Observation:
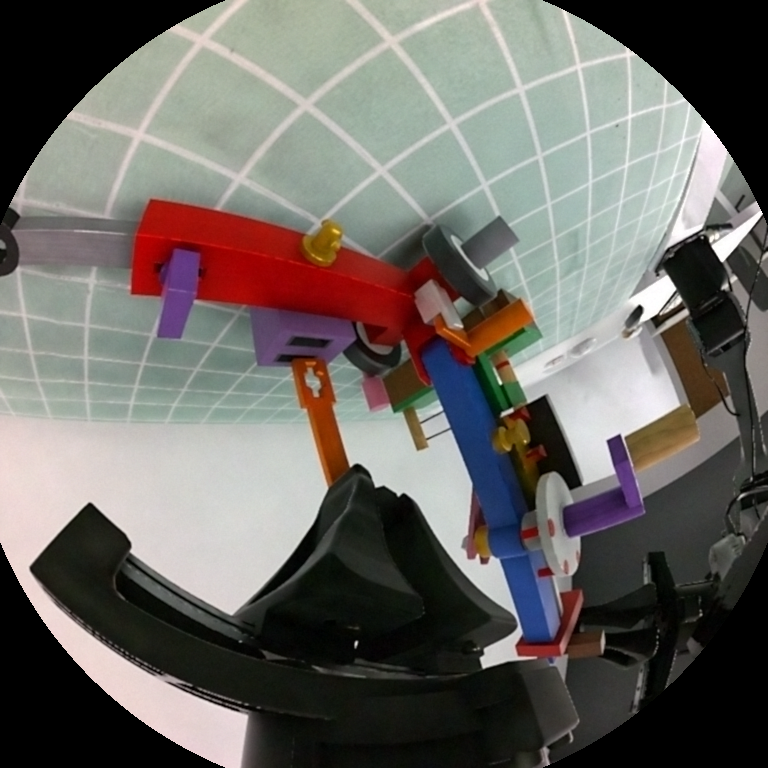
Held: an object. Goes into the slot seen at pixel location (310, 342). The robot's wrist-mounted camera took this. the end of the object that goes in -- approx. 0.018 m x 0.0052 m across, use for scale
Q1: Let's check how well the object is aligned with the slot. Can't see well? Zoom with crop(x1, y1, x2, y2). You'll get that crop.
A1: crop(190, 290, 410, 510)
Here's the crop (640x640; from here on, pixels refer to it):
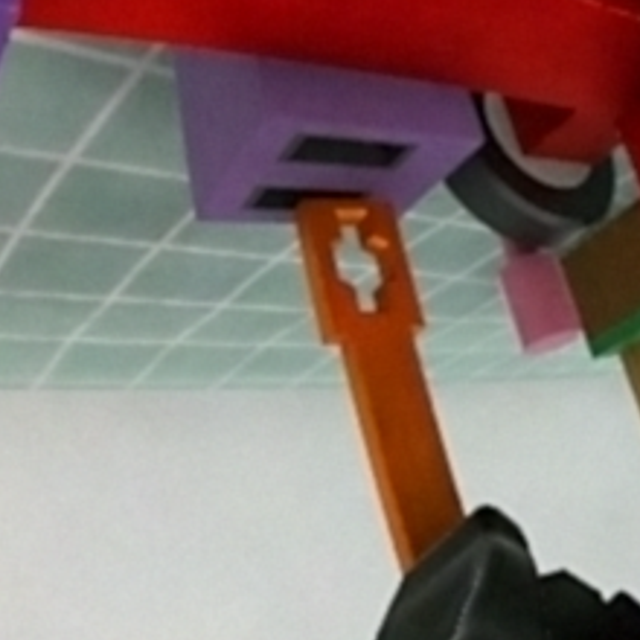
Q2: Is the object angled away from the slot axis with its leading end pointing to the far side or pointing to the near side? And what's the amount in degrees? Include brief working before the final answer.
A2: If it were straight, the object would be seen about 64° from end-on
It's seen about 63° from end-on
Its tail end leans 64 - 63 = 1° to the near side, so its leading end points to the far side
Final answer: far side, 1°
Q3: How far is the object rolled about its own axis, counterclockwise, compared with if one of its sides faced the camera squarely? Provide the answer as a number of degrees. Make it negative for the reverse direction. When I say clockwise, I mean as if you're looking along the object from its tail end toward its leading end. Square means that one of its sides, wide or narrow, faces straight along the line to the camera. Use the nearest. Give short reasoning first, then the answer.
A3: Across its leading end, its midline runs from x=297, y=205 to x=387, y=206
Square to the camera, that would run from x=294, y=218 to x=392, y=194
So it's rolled about 30° clockwise
Final answer: -30
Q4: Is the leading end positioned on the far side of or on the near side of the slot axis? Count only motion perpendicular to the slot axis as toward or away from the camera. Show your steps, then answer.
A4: Leading end at x=343, y=206, slot at x=349, y=152
Gap along the axis ≈ 2.9 mm
Pushed straight in, it lands at x=339, y=192
Its miss has a component of 35.9 px to the far side
Scale that way ≈ 2.73 px/mm
Offset = 35.9 / 2.73 = 13.2 mm
Final answer: far side
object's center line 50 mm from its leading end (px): x=415, y=481
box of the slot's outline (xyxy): [286, 135, 410, 168]
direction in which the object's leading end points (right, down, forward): [-0.31, -0.90, 0.31]
